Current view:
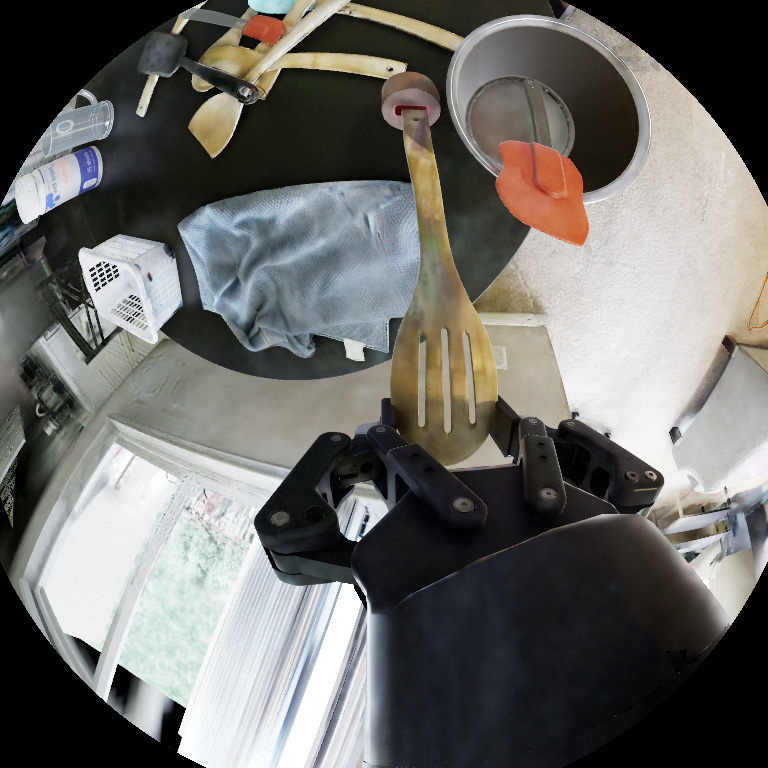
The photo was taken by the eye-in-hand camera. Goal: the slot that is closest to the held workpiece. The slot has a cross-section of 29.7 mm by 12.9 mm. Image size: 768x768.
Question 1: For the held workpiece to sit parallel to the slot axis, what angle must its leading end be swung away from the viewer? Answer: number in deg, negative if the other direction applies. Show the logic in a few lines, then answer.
If it were straight, the held workpiece would be seen about 33° from end-on
It's seen about 30° from end-on
Its rear end leans 33 - 30 = 3° toward the viewer, so its leading end points away from the viewer
Answer: -3
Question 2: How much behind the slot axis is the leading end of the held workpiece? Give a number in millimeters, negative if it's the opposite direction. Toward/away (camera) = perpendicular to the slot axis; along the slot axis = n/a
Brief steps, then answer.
Leading end at (414, 111), slot at (411, 110)
Gap along the axis ≈ 2.1 mm
Pushed straight in, it lands at (414, 110)
Its miss has a component of 0.2 px toward the viewer
Scale that way ≈ 0.81 px/mm
Offset = 0.2 / 0.81 = 0.2 mm
Answer: -0.2
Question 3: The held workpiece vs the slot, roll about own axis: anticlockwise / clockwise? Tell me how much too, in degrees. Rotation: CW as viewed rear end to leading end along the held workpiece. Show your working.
Across its leading end, its midline runs from (401, 111) to (427, 112)
Matched to the slot, that would run from (401, 111) to (427, 112)
So it's rolled about 0°
Answer: 0 degrees
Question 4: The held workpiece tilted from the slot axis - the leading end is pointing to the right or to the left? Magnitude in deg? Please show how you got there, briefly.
Leading end at (414, 111)
50 mm back along its center line: (419, 139)
If it were straight, that would be at (418, 141)
The difference has a component of 1.6 px to the right
At about 1.25 px/mm, that's 1.6 / 1.25 = 1.3 mm
Its rear end leans asin(1.3 / 50) = 1° that way, so its leading end points to the left
Answer: left, 1 degree
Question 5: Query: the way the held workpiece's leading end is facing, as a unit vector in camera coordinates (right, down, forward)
[-0.02, -0.99, 0.11]
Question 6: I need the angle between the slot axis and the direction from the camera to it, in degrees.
33 degrees
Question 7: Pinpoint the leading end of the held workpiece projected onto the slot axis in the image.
(411, 111)
